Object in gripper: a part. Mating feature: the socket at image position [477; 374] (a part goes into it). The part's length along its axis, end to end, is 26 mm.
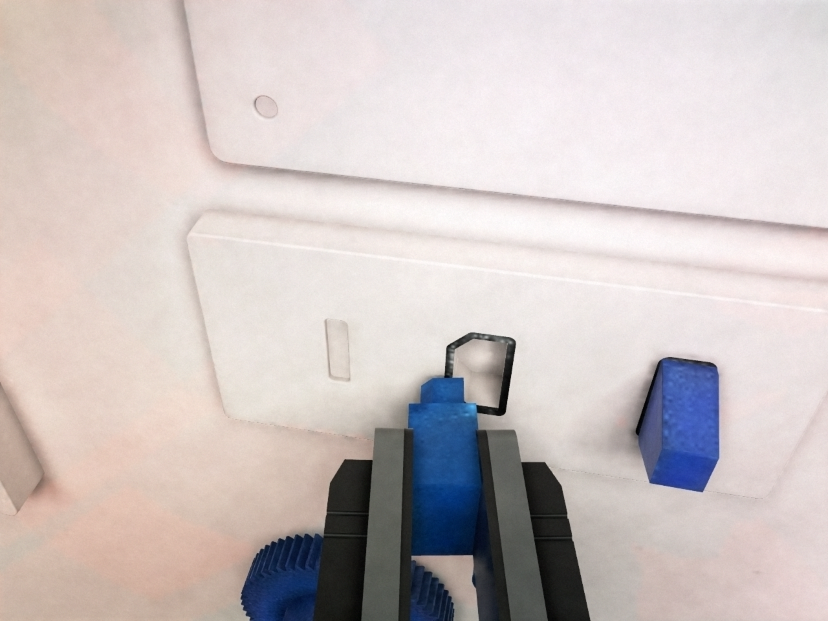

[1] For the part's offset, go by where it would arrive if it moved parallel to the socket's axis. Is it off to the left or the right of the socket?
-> left
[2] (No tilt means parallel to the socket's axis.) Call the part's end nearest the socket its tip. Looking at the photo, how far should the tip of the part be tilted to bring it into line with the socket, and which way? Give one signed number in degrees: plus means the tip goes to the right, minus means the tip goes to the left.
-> 10°
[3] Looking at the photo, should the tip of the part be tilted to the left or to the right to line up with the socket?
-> To the right.
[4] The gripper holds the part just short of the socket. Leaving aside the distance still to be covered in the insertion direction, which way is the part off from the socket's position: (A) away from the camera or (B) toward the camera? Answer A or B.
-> A
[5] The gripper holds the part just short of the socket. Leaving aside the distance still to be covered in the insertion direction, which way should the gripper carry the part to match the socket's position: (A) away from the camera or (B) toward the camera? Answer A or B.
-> B
